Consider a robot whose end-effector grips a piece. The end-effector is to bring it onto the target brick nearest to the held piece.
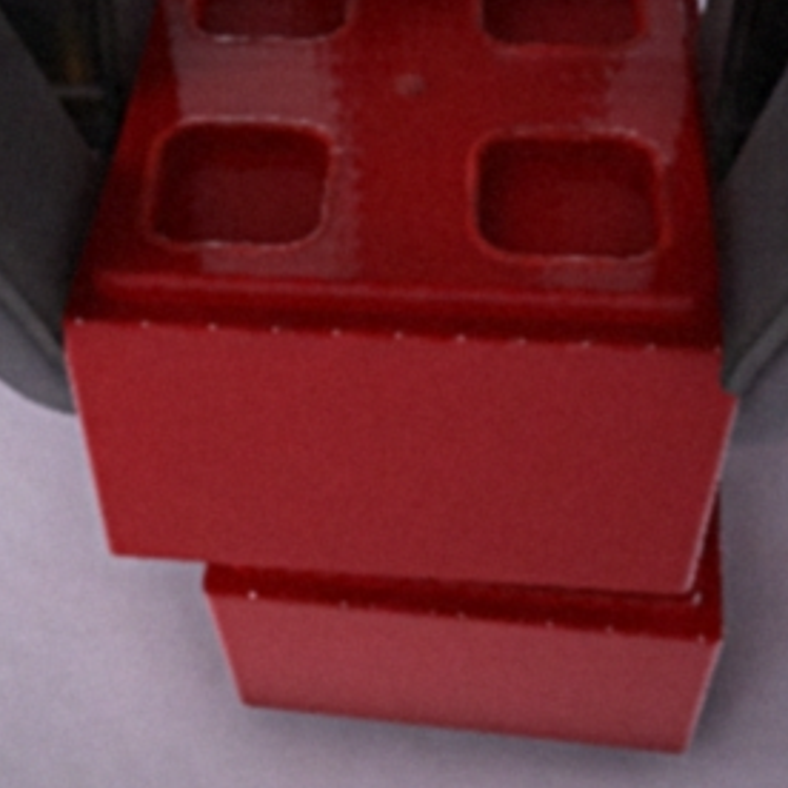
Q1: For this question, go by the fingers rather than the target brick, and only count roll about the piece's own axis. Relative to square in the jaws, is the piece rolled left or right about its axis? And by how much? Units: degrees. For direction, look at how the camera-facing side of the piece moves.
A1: right, 2°

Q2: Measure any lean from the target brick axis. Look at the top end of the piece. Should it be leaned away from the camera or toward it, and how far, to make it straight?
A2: Toward the camera, 8 degrees

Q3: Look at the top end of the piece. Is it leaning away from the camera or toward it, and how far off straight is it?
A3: Away from the camera, 8 degrees

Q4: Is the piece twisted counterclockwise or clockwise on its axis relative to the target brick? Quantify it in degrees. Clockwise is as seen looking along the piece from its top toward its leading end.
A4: counterclockwise, 3°

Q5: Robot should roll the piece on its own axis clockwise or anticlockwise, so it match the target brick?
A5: clockwise

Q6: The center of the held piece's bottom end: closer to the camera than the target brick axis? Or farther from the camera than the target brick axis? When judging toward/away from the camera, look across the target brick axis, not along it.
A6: closer

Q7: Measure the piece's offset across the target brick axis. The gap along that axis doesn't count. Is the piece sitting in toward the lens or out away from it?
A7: in

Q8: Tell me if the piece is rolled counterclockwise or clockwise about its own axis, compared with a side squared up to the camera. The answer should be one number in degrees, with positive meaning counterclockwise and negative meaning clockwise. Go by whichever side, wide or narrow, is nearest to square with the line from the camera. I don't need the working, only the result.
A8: -2
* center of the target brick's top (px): (471, 379)
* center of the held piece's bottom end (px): (404, 356)
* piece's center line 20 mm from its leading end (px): (408, 98)
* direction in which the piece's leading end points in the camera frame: [0.06, 0.71, 0.70]
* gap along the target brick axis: 6.7 mm
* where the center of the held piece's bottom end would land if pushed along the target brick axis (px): (408, 414)
